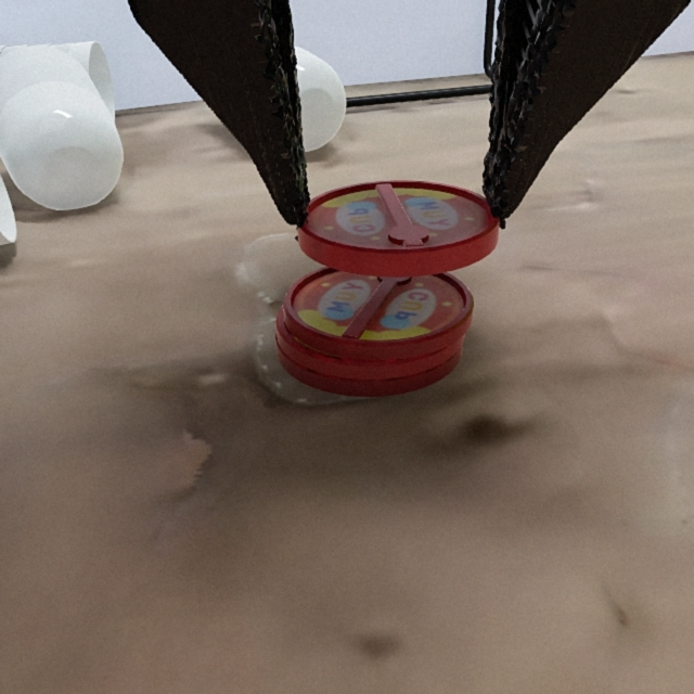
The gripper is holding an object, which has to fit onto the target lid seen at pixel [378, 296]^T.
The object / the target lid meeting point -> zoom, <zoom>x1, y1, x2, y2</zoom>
<zoom>220, 120, 600, 500</zoom>
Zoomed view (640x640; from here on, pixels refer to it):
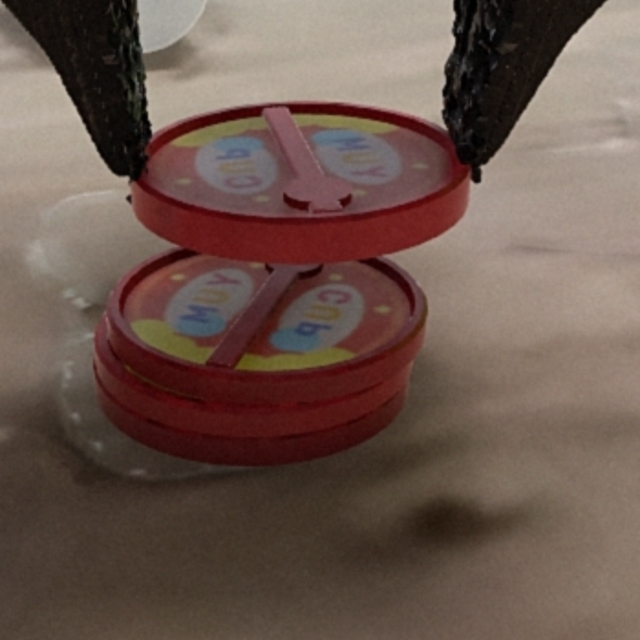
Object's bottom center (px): x=299, y=194
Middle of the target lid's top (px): x=266, y=297
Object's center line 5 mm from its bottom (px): x=299, y=162
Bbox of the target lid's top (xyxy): [105, 231, 429, 378]
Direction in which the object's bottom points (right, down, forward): [0.03, 0.87, 0.50]
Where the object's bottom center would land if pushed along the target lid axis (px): x=297, y=297
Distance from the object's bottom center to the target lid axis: 4.9 mm
